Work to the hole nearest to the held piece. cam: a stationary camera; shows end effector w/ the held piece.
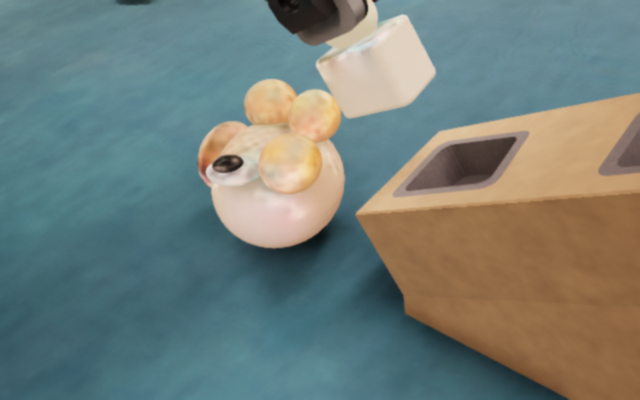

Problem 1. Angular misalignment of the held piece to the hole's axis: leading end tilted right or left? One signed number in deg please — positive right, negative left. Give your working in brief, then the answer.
Leading end at [394, 95]
20 mm back along its center line: [361, 36]
If it were straight, that would be at [361, 35]
The difference has a component of 0.1 px left
At about 3.56 px/mm, that's 0.1 / 3.56 = 0.0 mm
Its rear end leans asin(0.0 / 20) = 0° that way
Answer: 0
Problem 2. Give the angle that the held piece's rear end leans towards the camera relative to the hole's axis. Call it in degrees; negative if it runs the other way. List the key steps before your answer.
Leading end at [394, 95]
20 mm back along its center line: [361, 36]
If it were straight, that would be at [361, 35]
The difference has a component of 0.2 px closer to the camera
At about 0.55 px/mm, that's 0.2 / 0.55 = 0.4 mm
Its rear end leans asin(0.4 / 20) = 1° that way, so its leading end points farther from the camera
Answer: 1
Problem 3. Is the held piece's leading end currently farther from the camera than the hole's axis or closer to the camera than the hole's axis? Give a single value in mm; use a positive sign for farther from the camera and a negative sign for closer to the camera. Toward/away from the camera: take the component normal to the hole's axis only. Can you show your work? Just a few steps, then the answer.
Leading end at [394, 95], hole at [463, 162]
Gap along the axis ≈ 21.9 mm
Pushed straight in, it lands at [428, 157]
Its miss has a component of 20.5 px farther from the camera
Scale that way ≈ 1.18 px/mm
Offset = 20.5 / 1.18 = 17.4 mm
Answer: 17.4
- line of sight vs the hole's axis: 69°
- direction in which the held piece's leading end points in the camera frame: [0.50, 0.80, 0.33]
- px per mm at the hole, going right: 3.7
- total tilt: 1°
